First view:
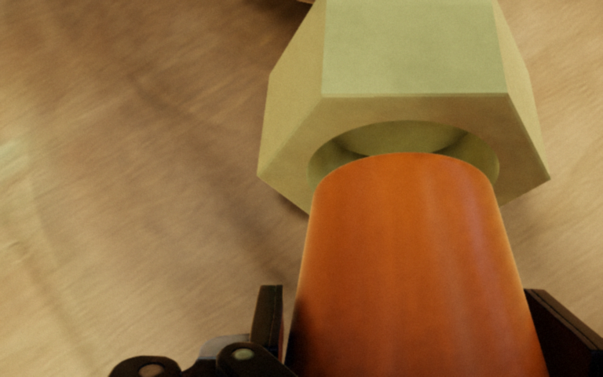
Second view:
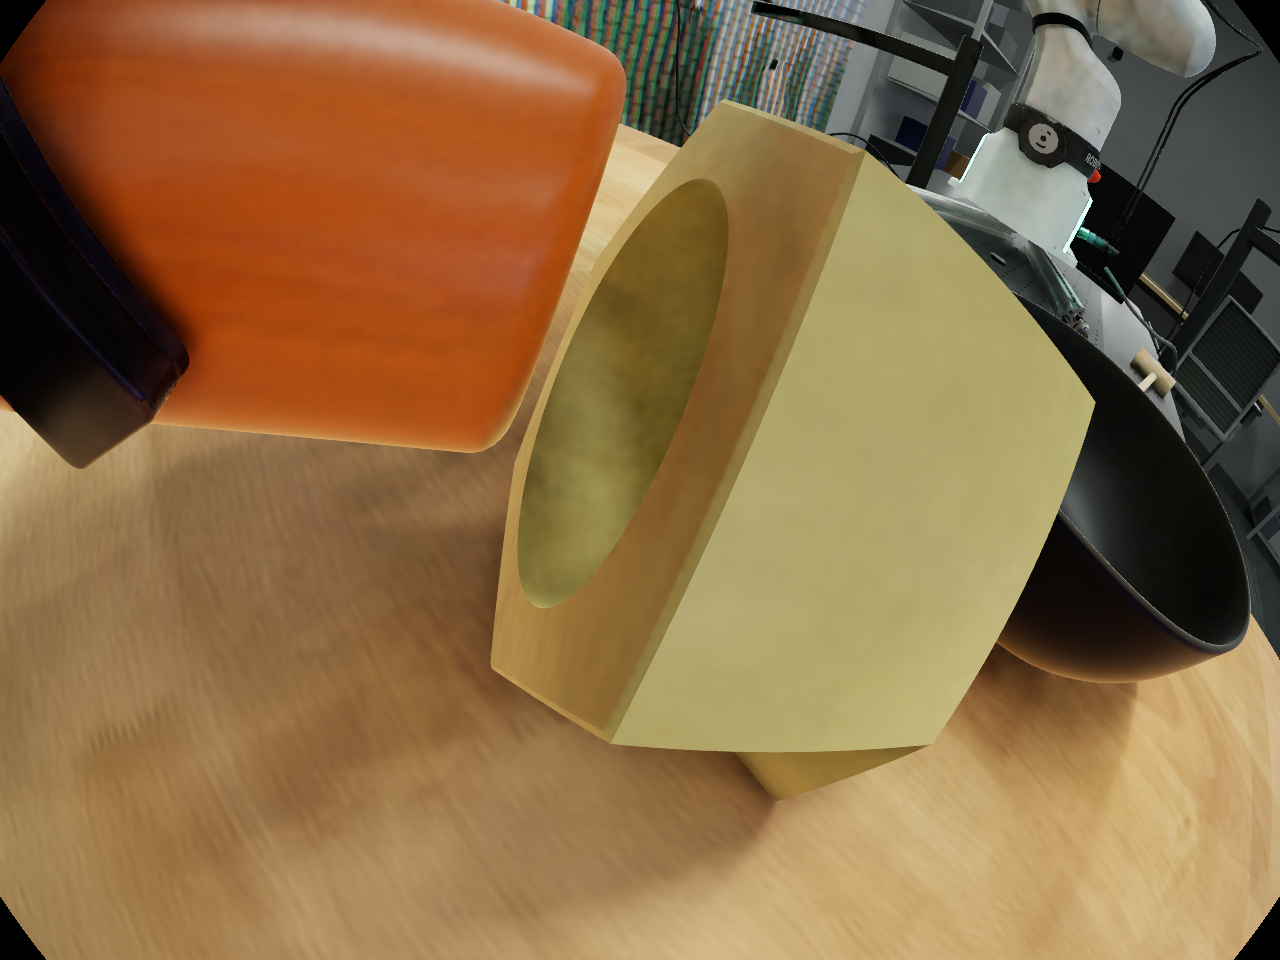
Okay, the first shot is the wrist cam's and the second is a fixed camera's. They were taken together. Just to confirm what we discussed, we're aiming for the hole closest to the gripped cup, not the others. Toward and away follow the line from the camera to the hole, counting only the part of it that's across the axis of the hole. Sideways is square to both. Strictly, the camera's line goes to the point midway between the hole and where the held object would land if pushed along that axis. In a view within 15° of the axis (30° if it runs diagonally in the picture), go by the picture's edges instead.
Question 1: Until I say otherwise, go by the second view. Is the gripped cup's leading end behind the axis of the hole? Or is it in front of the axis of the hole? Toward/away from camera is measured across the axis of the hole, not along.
in front

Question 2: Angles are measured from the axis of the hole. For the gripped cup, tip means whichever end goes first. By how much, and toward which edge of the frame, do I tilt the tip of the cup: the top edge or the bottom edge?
5° toward the bottom edge

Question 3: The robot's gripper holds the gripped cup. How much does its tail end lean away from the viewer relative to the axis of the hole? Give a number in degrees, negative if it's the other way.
1
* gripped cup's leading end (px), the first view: (399, 189)
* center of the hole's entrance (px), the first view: (399, 178)
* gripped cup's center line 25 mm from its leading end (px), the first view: (403, 262)
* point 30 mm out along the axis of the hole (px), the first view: (402, 254)
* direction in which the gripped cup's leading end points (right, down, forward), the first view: [0.03, -0.90, 0.43]
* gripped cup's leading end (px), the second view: (555, 255)
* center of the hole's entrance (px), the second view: (595, 382)
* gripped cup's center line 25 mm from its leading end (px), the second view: (381, 210)
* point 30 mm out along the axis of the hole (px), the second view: (409, 313)
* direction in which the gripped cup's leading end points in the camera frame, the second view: [0.91, 0.22, 0.34]
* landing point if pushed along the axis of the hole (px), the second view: (643, 294)
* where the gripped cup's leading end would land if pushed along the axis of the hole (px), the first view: (398, 154)
